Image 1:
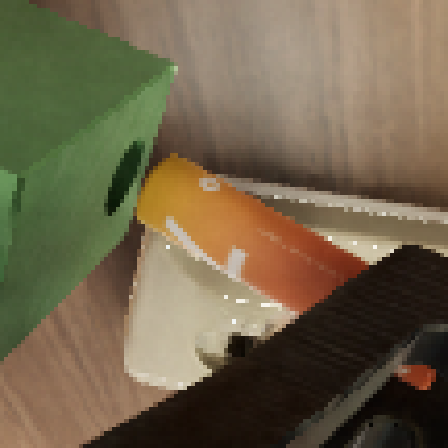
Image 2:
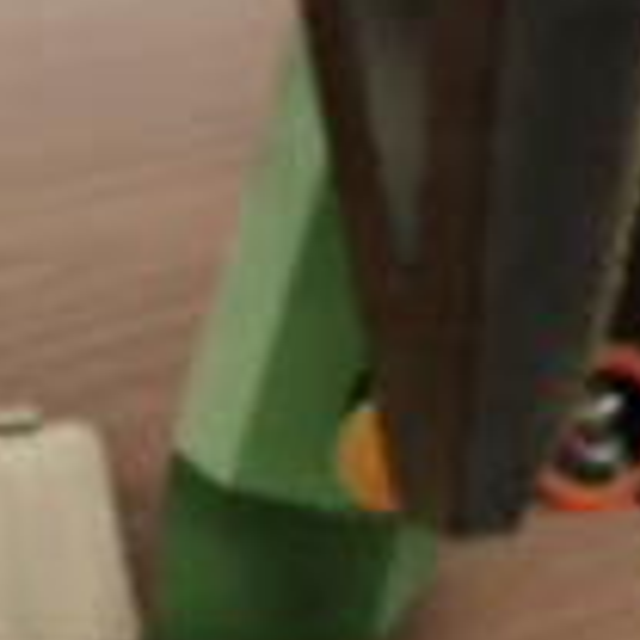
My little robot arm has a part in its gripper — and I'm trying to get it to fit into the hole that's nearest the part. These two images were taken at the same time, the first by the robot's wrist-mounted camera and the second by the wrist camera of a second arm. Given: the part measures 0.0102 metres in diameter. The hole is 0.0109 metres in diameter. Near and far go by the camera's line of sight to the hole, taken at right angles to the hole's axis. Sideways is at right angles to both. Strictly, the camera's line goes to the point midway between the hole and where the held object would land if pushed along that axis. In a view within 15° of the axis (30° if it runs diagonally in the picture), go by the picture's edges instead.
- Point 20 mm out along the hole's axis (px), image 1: (265, 238)
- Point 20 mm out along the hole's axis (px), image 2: (479, 443)
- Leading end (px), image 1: (155, 186)
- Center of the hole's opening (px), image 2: (403, 413)
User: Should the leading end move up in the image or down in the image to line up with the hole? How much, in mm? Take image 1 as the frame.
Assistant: 0 mm
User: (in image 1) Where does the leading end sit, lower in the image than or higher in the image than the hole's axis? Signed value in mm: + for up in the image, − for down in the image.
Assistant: 0
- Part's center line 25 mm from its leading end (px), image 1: (318, 281)
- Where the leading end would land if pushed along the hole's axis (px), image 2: (379, 446)
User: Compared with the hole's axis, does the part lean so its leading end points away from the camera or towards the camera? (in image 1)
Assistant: Away
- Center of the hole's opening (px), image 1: (124, 176)
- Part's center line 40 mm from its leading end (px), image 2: (582, 430)
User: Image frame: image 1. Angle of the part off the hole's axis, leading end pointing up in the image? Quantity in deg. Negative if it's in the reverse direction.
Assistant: 6
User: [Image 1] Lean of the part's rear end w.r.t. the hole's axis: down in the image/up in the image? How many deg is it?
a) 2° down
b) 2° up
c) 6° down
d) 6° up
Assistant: c
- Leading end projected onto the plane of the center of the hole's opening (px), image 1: (131, 176)
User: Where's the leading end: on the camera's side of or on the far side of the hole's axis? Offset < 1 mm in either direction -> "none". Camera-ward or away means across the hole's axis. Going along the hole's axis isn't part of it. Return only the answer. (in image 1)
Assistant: Far side
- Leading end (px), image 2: (390, 452)
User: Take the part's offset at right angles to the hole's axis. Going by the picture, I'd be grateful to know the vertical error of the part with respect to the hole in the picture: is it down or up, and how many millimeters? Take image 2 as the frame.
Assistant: Down, 3 mm
